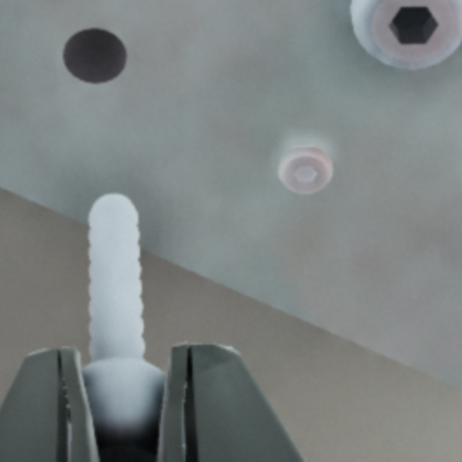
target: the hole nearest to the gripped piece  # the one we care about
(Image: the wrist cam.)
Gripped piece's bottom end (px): (113, 210)
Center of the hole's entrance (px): (94, 56)
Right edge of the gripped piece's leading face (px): (137, 212)
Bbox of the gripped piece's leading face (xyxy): [88, 190, 138, 231]
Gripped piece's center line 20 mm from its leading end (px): (118, 413)
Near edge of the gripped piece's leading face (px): (115, 190)
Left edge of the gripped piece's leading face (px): (88, 209)
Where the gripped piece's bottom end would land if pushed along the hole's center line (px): (119, 136)
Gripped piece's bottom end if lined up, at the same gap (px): (86, 125)
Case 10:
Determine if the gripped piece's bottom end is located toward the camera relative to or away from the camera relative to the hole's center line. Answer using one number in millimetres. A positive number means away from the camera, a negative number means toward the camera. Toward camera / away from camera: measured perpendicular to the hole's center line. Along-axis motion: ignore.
7.2
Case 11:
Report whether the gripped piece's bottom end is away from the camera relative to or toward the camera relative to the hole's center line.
Away
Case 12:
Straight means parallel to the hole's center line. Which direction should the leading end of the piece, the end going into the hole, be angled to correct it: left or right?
right
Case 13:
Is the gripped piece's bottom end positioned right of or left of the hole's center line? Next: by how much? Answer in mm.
Right, 2.6 mm
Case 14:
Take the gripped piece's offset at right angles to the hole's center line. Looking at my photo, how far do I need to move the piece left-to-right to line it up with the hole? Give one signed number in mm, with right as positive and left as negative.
-2.6 mm
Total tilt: 4°
